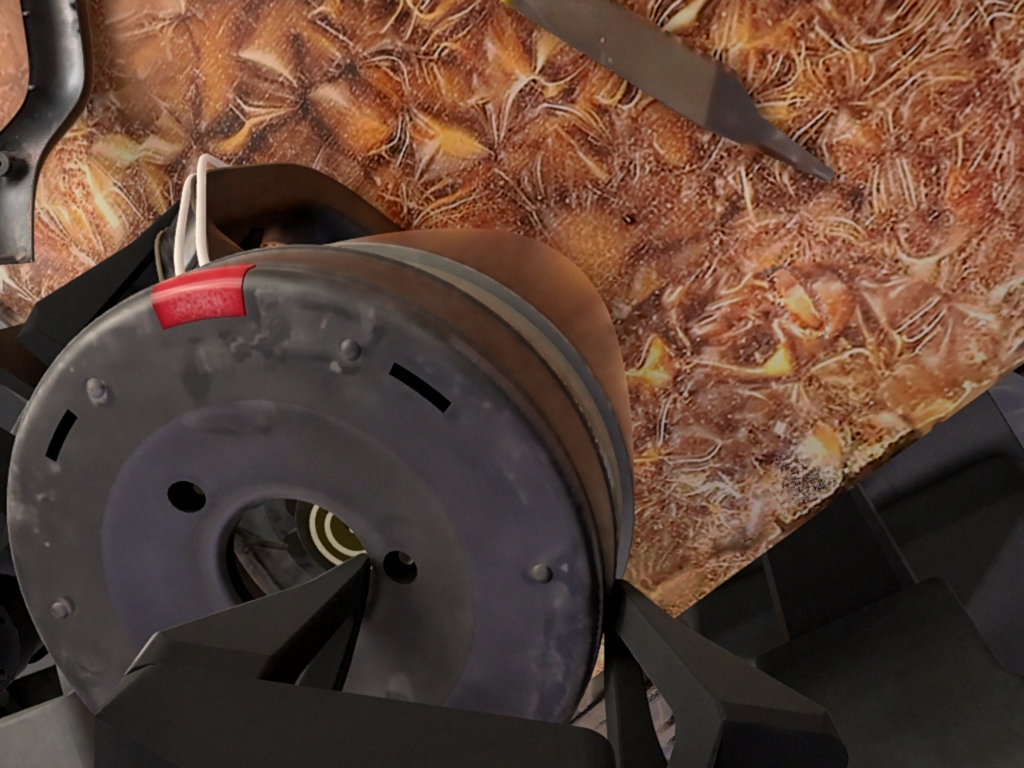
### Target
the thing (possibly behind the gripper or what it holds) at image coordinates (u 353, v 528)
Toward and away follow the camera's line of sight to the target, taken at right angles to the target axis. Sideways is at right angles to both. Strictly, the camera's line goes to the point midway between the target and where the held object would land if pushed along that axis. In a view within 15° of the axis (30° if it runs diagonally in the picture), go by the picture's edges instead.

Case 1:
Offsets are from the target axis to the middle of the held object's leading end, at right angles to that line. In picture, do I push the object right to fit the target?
Yes
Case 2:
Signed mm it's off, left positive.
4.1 mm
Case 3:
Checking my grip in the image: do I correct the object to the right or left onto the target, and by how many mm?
Right, 4.1 mm
